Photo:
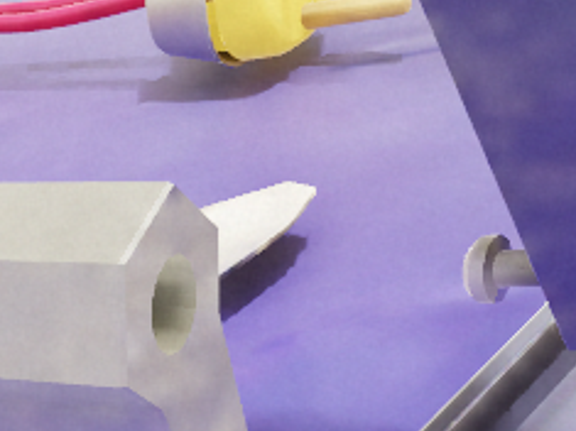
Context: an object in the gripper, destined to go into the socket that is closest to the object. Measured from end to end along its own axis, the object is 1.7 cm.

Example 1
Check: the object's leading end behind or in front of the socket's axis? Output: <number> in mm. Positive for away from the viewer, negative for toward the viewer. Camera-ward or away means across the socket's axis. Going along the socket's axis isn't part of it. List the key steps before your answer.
Leading end at (473, 269), socket at (174, 304)
Gap along the axis ≈ 28.3 mm
Pushed straight in, it lands at (144, 261)
Its miss has a component of 34.1 px toward the viewer
Scale that way ≈ 5.05 px/mm
Offset = 34.1 / 5.05 = 6.8 mm
Answer: -6.8
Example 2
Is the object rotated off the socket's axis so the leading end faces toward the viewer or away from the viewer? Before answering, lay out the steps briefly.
If it were straight, the object would be seen about 74° from end-on
It's seen about 64° from end-on
Its back end leans 74 - 64 = 10° toward the viewer, so its leading end points away from the viewer
Answer: away
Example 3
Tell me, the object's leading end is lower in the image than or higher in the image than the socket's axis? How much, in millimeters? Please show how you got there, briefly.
Leading end at (473, 269), socket at (174, 304)
Gap along the axis ≈ 28.3 mm
Pushed straight in, it lands at (144, 261)
Its miss has a component of 42.8 px toward the top of the picture
Scale that way ≈ 11.45 px/mm
Offset = 42.8 / 11.45 = 3.7 mm
Answer: higher, 3.7 mm
